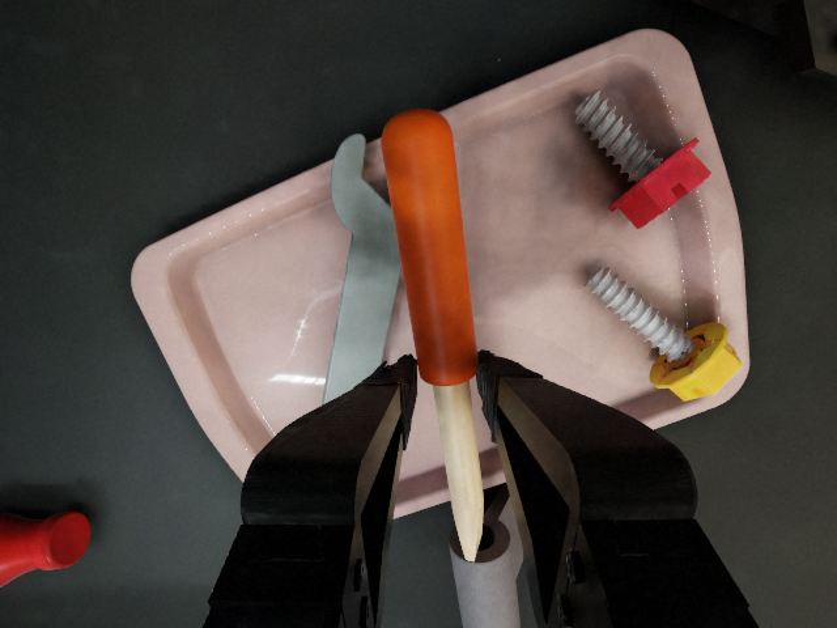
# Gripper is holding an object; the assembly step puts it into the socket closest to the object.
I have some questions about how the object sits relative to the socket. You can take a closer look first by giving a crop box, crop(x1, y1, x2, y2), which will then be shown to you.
crop(380, 428, 580, 628)
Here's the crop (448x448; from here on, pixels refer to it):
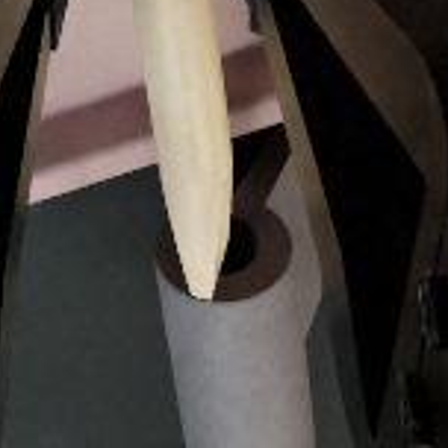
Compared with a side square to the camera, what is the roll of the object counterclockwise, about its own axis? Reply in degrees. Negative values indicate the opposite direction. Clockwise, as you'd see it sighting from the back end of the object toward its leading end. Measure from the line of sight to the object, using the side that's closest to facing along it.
-21
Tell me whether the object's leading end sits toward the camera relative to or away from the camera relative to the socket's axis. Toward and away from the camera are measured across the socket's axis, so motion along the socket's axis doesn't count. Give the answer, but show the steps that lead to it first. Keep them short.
Leading end at (210, 268), socket at (222, 245)
Gap along the axis ≈ 3.7 mm
Pushed straight in, it lands at (213, 284)
Its miss has a component of 38.4 px toward the camera
Scale that way ≈ 4.55 px/mm
Offset = 38.4 / 4.55 = 8.4 mm
Answer: Toward
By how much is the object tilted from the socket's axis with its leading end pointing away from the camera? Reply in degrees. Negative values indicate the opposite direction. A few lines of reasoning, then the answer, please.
Leading end at (210, 268)
50 mm back along its center line: (177, 31)
If it were straight, that would be at (174, 20)
The difference has a component of 10.1 px toward the camera
At about 3.66 px/mm, that's 10.1 / 3.66 = 2.8 mm
Its back end leans asin(2.8 / 50) = 3° that way, so its leading end points away from the camera
Answer: +3
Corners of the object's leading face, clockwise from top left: (209, 235), (229, 240), (212, 302), (190, 297)
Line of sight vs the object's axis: 41 degrees
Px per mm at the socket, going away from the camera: 4.4
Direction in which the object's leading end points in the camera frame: [0.15, 0.93, 0.34]
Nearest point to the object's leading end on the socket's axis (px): (220, 228)
